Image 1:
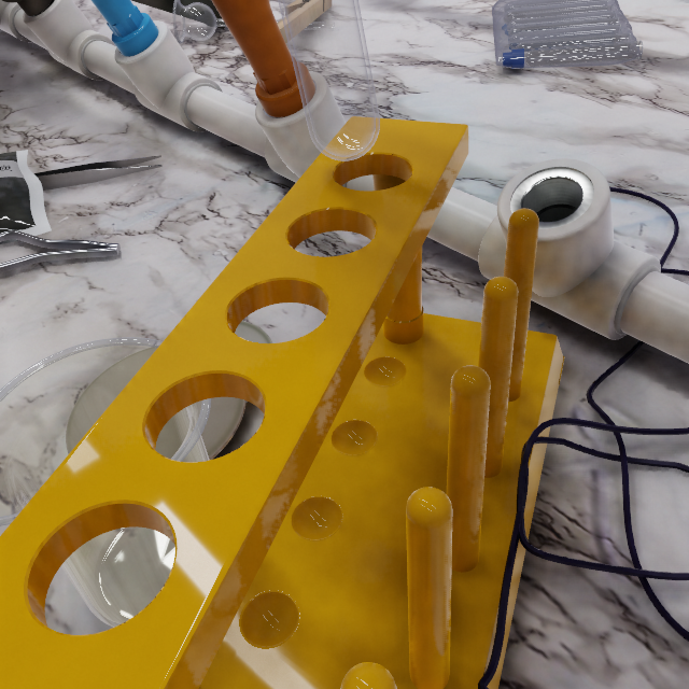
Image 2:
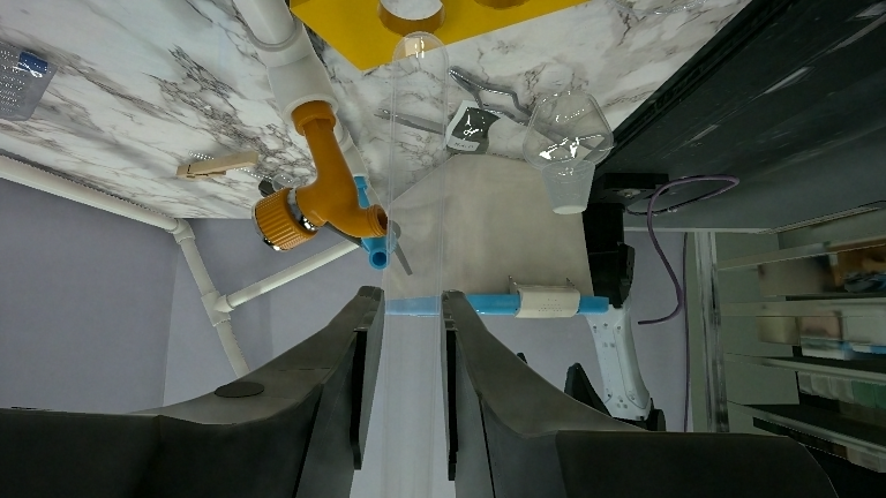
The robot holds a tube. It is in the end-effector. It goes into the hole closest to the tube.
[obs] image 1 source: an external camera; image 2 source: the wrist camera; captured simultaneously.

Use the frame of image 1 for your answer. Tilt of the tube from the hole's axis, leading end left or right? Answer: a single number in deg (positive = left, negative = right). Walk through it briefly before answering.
Leading end at [351, 159]
30 mm back along its center line: [327, 44]
If it were straight, that would be at [342, 47]
The difference has a component of 15.1 px left
At about 3.96 px/mm, that's 15.1 / 3.96 = 3.8 mm
Its tail end leans asin(3.8 / 30) = 7° that way, so its leading end points right
Answer: -7
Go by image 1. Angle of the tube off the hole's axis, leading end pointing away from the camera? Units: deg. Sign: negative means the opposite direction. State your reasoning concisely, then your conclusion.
If it were straight, the tube would be seen about 64° from end-on
It's seen about 75° from end-on
Its tail end leans 75 - 64 = 11° away from the camera, so its leading end points towards the camera
Answer: -11
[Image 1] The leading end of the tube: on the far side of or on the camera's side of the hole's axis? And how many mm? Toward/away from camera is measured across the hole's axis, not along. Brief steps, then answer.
Image 1: leading end at [351, 159], hole at [372, 170]
Image 2: leading end at [422, 34], hole at [411, 14]
Let g be the gap along the axis, d the offset away from image 1's camera, and s the offset to the right in image 1
s ≈ -5.7 mm
In image 1 it looks 3.6 mm out along the axis: 0.89 g + 0.46 d + 0.01 s = 3.6
In image 2 it looks 3.7 mm across the axis (right is positive): -0.62 d - 0.79 s = 3.7
Solving: g = 3.4 mm, d = 1.3 mm
Answer: 1.3 mm to the far side
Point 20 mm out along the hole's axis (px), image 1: [368, 100]
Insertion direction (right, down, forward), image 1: [0.08, 0.75, 0.66]
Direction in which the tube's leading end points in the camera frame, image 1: [0.21, 0.85, 0.49]
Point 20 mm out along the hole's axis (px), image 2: [410, 70]
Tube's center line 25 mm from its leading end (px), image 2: [419, 109]
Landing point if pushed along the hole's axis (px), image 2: [422, 25]
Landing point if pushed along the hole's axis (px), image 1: [352, 170]
